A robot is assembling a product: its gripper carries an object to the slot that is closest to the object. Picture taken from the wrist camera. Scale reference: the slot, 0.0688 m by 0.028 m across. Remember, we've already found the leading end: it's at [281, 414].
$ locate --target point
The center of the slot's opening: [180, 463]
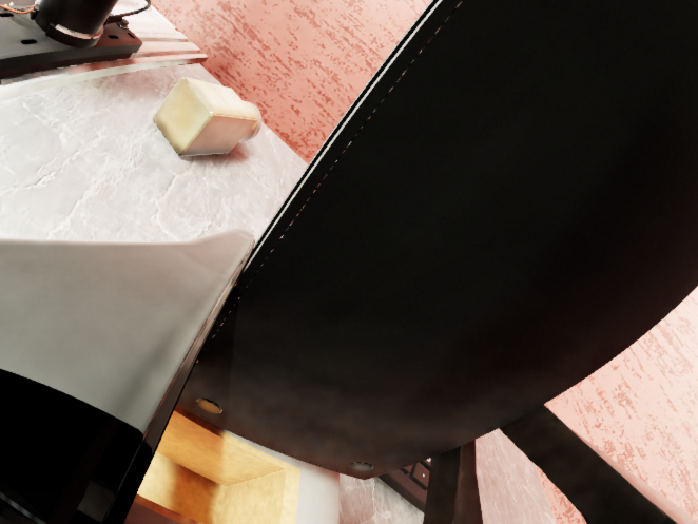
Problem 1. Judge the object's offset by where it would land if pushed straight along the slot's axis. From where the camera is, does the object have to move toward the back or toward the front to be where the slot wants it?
front
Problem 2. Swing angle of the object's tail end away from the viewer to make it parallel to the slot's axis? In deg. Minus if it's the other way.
13.7
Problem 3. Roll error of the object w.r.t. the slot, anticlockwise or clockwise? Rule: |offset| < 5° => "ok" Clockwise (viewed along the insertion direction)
ok
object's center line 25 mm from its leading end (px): [322, 387]
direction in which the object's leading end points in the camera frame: [-0.57, 0.68, 0.47]
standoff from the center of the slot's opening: 10.4 mm
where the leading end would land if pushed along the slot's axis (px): [262, 423]
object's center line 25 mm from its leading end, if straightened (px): [338, 383]
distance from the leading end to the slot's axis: 34.3 mm
